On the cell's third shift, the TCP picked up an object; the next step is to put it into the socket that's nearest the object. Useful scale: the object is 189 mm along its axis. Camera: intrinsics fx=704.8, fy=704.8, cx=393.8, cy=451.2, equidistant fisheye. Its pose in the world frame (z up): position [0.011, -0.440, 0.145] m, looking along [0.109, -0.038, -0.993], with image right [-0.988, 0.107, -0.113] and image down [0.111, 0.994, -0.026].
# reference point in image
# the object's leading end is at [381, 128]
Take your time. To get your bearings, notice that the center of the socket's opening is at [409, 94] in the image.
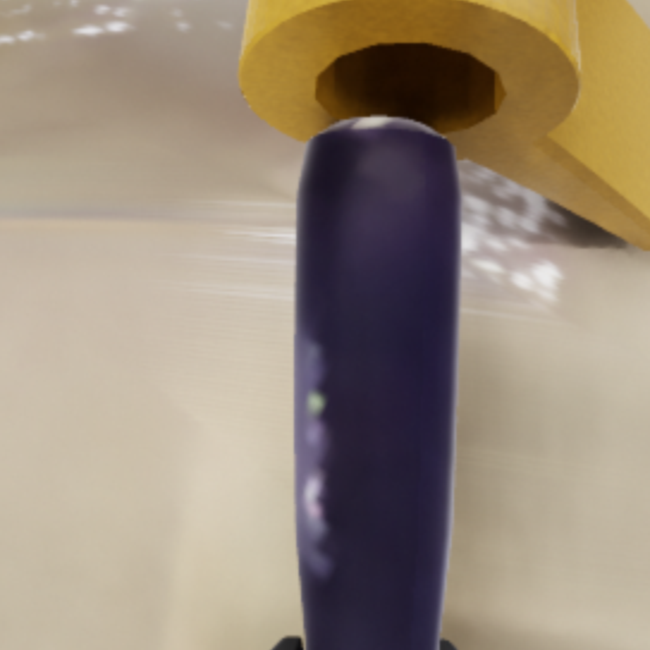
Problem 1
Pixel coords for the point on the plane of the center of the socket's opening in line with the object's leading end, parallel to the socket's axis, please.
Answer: [382, 114]
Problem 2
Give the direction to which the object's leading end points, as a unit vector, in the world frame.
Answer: [-0.16, -0.96, 0.23]
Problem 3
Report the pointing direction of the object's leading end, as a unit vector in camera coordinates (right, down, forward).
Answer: [0.03, -0.98, -0.21]
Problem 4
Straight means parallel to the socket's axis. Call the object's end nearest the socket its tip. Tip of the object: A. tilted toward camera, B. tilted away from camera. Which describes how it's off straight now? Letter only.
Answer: A
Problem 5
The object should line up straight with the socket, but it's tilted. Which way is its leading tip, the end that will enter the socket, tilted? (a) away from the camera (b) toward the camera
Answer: b
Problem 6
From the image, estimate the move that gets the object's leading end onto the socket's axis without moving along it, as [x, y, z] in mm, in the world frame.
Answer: [-4.1, 0.6, 5.4]
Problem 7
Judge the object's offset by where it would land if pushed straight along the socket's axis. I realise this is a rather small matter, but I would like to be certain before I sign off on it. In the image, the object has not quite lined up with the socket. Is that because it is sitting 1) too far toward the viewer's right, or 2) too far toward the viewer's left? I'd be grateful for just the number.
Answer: 2
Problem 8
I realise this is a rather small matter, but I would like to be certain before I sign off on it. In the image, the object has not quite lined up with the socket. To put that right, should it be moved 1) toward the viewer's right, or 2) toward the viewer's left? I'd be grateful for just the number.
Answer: 1
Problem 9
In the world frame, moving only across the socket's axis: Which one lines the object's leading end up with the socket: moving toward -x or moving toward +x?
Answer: -x
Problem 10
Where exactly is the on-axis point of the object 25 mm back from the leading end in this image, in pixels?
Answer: [375, 309]
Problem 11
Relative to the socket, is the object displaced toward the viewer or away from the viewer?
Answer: Away from the viewer
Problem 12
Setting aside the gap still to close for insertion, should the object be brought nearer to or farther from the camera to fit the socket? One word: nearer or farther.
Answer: nearer
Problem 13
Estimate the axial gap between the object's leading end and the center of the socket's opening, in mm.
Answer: 2
